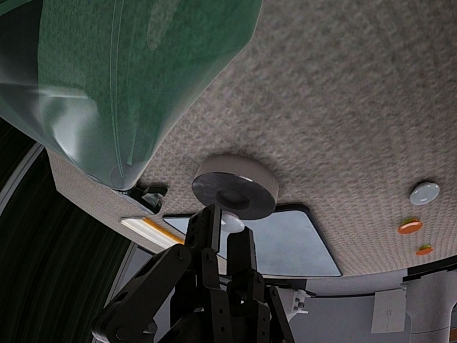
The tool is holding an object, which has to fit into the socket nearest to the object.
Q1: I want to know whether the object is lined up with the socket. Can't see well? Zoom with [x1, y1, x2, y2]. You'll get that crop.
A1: [190, 150, 290, 250]
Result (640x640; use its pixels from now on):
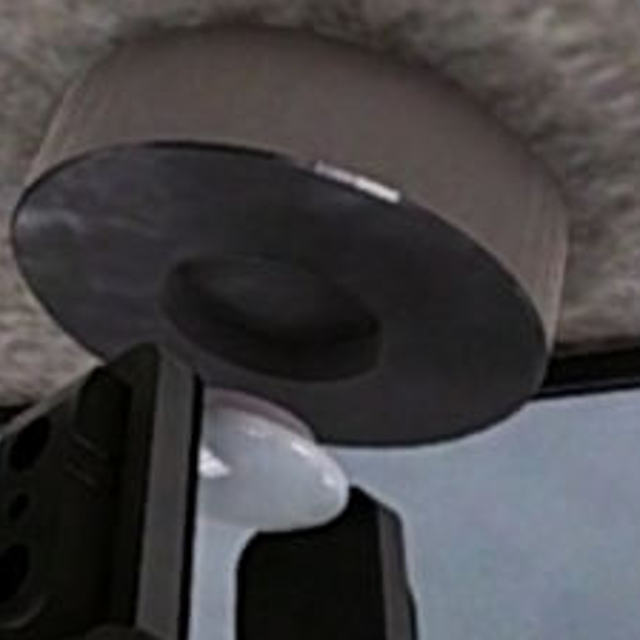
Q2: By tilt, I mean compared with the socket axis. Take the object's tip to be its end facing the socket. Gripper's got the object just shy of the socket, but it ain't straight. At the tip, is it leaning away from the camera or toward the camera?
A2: Away
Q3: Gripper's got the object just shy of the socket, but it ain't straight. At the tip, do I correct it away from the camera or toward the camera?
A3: Toward
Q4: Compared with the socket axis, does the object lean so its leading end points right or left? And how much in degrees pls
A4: 1° left
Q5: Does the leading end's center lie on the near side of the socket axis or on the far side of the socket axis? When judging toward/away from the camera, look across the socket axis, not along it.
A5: near side
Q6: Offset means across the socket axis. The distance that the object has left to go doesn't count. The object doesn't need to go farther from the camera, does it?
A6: Yes, it does.
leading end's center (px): (237, 429)
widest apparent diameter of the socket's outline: 235 px
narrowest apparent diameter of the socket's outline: 112 px
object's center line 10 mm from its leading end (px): (215, 502)
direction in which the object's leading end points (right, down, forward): [0.25, -0.75, 0.61]
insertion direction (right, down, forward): [0.27, -0.76, 0.59]
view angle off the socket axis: 61°
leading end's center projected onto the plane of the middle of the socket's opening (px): (273, 311)
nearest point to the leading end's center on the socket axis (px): (234, 439)
